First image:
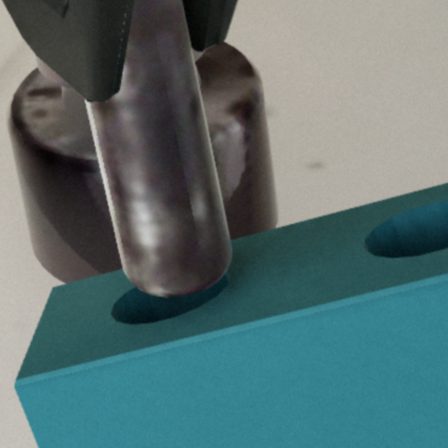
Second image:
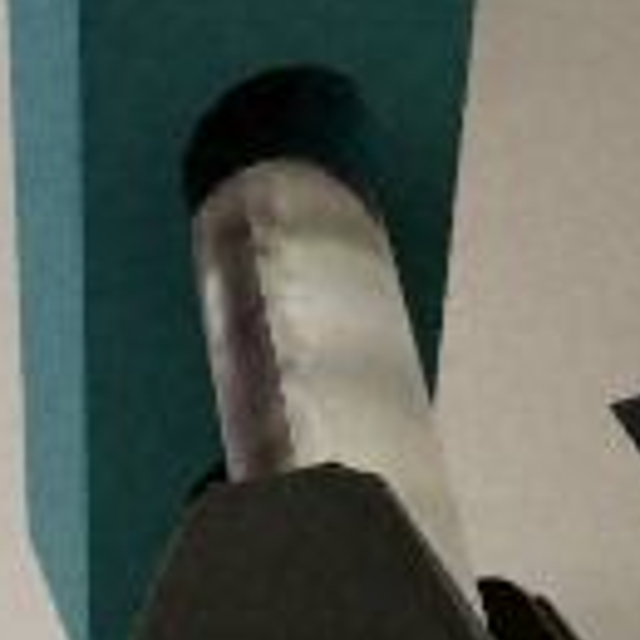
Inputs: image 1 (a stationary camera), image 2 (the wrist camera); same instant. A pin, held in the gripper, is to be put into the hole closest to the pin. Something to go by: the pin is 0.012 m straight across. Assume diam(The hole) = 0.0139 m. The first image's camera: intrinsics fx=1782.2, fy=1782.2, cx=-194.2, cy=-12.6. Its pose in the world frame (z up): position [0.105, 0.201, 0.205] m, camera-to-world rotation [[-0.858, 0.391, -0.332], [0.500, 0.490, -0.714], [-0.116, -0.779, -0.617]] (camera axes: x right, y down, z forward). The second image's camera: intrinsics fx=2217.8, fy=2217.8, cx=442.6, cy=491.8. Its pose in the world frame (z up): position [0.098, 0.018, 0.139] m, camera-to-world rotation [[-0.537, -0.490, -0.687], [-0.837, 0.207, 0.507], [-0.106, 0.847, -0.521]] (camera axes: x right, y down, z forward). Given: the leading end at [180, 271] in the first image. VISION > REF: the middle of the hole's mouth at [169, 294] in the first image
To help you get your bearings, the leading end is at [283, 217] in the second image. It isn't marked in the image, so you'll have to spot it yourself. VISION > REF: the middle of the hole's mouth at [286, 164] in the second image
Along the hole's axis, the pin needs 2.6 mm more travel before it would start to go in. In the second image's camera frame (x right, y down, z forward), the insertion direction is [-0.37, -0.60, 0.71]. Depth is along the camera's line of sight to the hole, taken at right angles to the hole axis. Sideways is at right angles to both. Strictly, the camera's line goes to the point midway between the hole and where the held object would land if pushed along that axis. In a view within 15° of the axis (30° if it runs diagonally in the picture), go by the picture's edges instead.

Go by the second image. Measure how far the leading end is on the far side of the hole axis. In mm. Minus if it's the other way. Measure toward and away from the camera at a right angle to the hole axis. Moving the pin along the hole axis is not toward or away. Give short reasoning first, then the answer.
The second image: leading end at [283, 217], hole at [286, 164]
The first image: leading end at [180, 271], hole at [169, 294]
Let g be the gap along the axis, d the offset away from the second image's camera, and s the offset to the right in the second image
s ≈ -2.0 mm
In the second image it looks 2.7 mm out along the axis: 0.58 g + 0.82 d + 0.01 s = 2.7
In the first image it looks 2.0 mm out along the axis: 0.94 g + 0.1 d + 0.33 s = 2.0
Solving: g = 2.7 mm, d = 1.4 mm
Final answer: 1.4
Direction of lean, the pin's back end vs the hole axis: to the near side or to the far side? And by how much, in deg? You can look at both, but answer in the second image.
4° to the far side
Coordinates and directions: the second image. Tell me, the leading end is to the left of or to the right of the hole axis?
left
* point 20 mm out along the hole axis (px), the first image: [108, 133]
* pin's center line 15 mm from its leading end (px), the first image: [154, 154]
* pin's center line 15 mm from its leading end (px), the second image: [319, 385]
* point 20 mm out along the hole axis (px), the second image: [397, 335]
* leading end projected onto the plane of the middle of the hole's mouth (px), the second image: [270, 196]
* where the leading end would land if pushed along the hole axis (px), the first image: [188, 293]
